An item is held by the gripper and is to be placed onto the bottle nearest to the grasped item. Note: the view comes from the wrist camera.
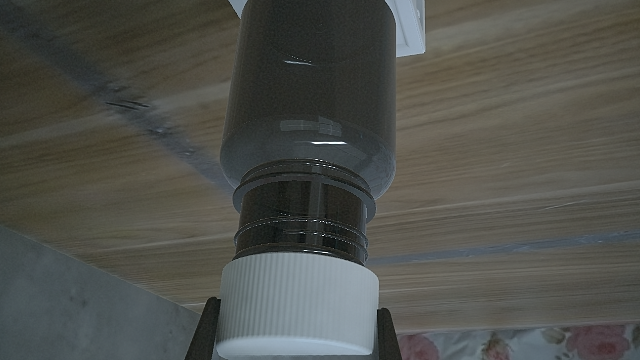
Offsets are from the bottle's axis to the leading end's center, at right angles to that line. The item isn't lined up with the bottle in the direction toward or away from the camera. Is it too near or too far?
Too near
